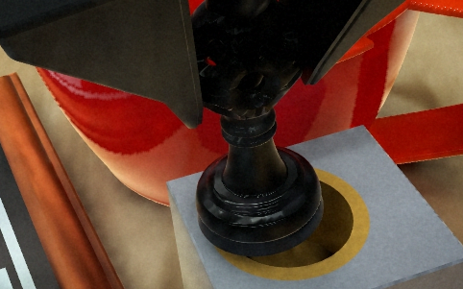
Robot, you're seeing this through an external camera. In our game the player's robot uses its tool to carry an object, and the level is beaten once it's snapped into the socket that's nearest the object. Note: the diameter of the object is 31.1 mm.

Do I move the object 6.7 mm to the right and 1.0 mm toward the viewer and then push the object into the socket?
No. Tilt the object's top 4 degrees to the right, pivoting on its lower end. Then make that move, and push it straight in.
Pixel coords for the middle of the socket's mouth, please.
[287, 218]
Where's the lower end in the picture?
[260, 210]
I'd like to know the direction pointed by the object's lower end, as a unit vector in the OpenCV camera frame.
[0.16, 0.72, 0.68]
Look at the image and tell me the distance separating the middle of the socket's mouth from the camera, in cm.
18.4 cm
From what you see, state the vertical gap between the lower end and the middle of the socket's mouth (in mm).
2.1 mm
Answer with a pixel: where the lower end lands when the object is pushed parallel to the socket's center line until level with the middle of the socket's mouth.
[260, 216]
